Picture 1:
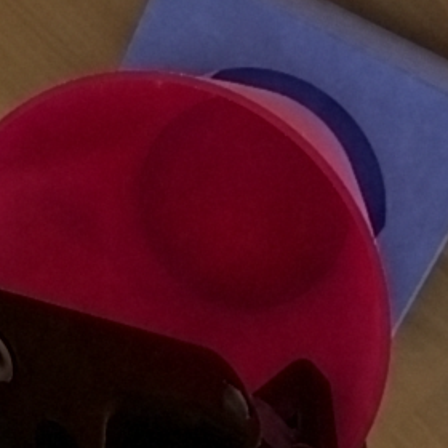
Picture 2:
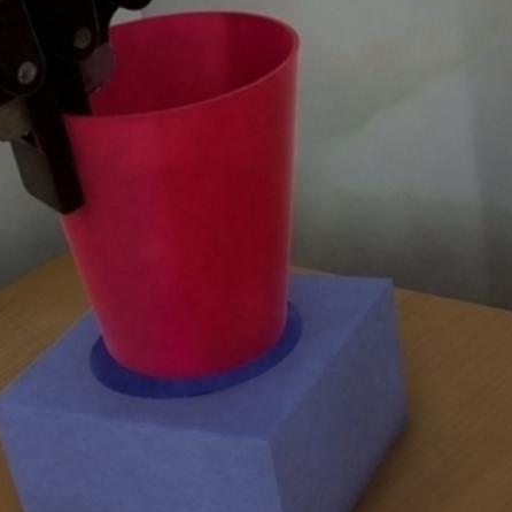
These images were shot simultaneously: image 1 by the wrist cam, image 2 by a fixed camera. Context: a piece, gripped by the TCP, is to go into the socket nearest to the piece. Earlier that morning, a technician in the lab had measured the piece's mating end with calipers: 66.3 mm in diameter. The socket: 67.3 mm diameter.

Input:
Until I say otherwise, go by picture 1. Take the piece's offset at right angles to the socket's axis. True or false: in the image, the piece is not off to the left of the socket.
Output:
False
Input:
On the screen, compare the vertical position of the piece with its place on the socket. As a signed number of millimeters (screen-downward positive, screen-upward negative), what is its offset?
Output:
-1 mm
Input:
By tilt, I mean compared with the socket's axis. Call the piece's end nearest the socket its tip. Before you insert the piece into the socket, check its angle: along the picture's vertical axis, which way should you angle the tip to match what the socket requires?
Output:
Up
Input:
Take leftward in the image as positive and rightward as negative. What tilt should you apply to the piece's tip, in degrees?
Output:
-4°
